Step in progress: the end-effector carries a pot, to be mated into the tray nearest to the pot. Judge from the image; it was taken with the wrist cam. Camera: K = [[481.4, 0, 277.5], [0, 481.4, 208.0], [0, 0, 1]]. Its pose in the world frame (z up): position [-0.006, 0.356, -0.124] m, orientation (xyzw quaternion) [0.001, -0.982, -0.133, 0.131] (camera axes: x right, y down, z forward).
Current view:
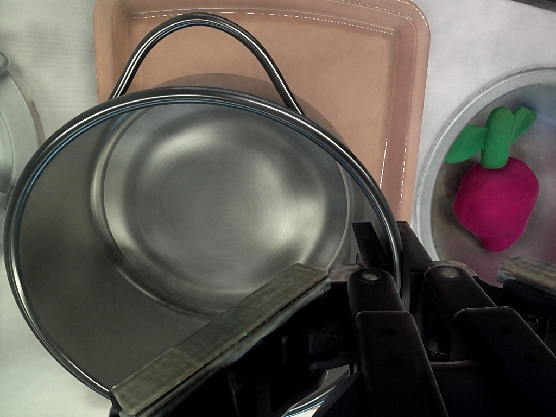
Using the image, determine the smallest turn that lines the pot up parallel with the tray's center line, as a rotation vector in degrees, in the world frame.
[11, -16, 0]

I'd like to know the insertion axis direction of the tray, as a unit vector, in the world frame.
[0.00, 0.00, -1.00]

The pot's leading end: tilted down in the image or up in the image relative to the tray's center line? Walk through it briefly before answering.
Leading end at (225, 211)
50 mm back along its center line: (205, 280)
If it were straight, that would be at (250, 253)
The difference has a component of 26.2 px down in the image
At about 2.94 px/mm, that's 26.2 / 2.94 = 8.9 mm
Its tail end leans asin(8.9 / 50) = 10° that way, so its leading end points up in the image
=> Up

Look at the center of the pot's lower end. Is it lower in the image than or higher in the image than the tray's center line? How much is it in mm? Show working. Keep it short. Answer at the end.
Leading end at (225, 211), tray at (271, 223)
Gap along the axis ≈ 25.2 mm
Pushed straight in, it lands at (216, 196)
Its miss has a component of 30.4 px up in the image
Scale that way ≈ 2.05 px/mm
Offset = 30.4 / 2.05 = 14.8 mm
=> 14.8 mm higher

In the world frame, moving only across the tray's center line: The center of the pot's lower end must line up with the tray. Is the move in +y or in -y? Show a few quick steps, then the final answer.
Move right ≈ 25.6 mm, along [-1.00, -0.04, 0.00]
Move down in the image ≈ 14.9 mm, along [-0.04, 1.00, 0.00]
y: 25.6 × -0.04 + 14.9 × 1.0 = 13.9 mm
=> +y

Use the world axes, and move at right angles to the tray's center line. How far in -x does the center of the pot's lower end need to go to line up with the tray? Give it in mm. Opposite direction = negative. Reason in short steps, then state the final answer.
Move right ≈ 25.6 mm, along [-1.00, -0.04, 0.00]
Move down in the image ≈ 14.9 mm, along [-0.04, 1.00, 0.00]
x: 25.6 × -1.0 + 14.9 × -0.04 = -26.2 mm
=> 26.2

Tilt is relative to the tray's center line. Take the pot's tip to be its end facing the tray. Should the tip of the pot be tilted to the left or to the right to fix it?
The tip should be tilted to the left.

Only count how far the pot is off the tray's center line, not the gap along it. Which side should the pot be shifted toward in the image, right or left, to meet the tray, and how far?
Right, 25.6 mm

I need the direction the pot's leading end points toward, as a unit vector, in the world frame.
[-0.28, -0.19, -0.94]

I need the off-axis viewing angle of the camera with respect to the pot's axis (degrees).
27

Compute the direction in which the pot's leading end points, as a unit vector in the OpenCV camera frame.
[0.03, -0.44, 0.90]

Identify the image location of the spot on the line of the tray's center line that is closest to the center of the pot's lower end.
(285, 240)
